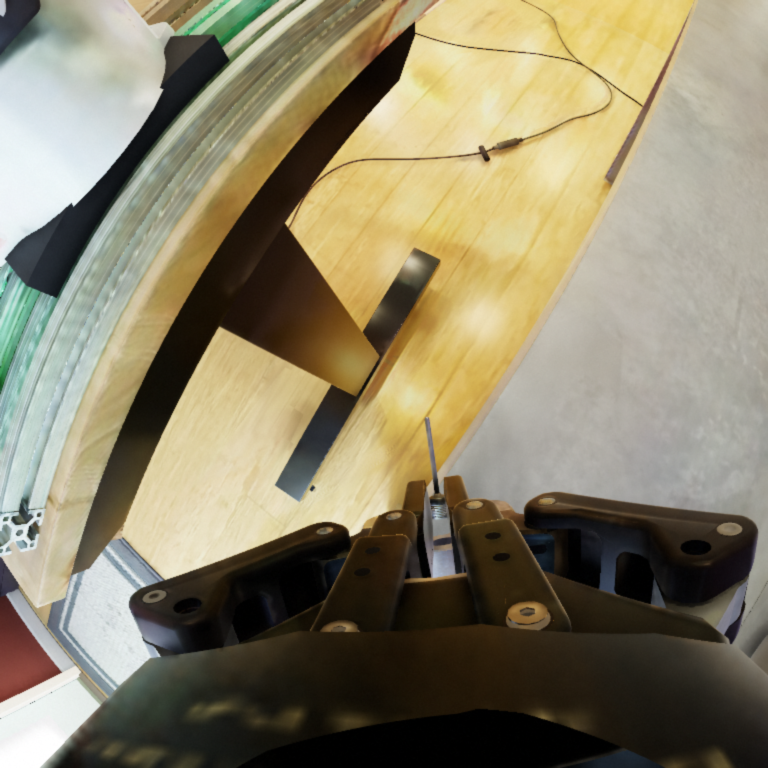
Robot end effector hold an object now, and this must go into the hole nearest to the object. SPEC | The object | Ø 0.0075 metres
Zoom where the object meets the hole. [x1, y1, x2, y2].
[350, 430, 490, 570]
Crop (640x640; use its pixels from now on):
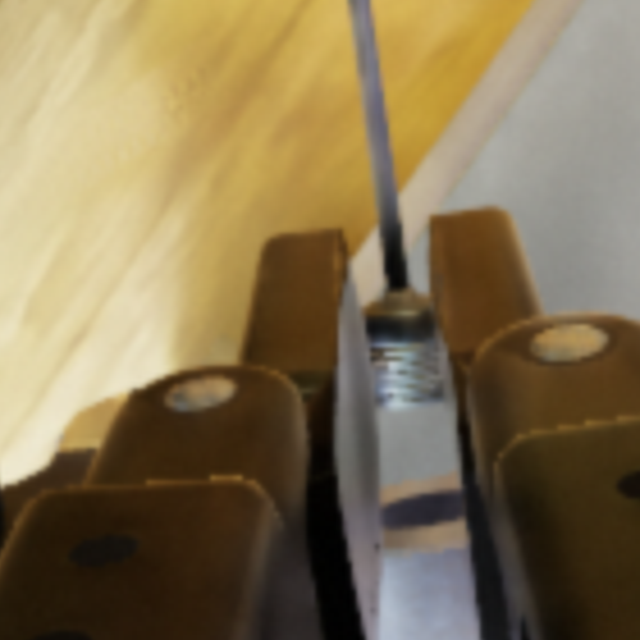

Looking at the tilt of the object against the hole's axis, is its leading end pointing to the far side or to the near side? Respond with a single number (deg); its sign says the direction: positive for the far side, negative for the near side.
3

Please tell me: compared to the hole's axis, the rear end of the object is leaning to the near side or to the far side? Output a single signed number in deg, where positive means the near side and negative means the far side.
3

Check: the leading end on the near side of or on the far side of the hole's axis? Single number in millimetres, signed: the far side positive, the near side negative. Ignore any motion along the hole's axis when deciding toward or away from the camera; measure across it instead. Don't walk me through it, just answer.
-5
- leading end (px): (412, 398)
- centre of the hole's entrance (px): (429, 508)
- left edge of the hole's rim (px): (365, 519)
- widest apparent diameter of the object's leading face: 91 px
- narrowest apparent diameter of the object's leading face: 22 px
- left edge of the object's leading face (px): (367, 404)
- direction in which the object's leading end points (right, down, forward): [0.14, 0.98, -0.11]
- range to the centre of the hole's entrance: 16.0 cm
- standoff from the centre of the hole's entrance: 11 mm
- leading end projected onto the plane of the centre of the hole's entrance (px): (432, 525)
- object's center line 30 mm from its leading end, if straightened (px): (354, 43)
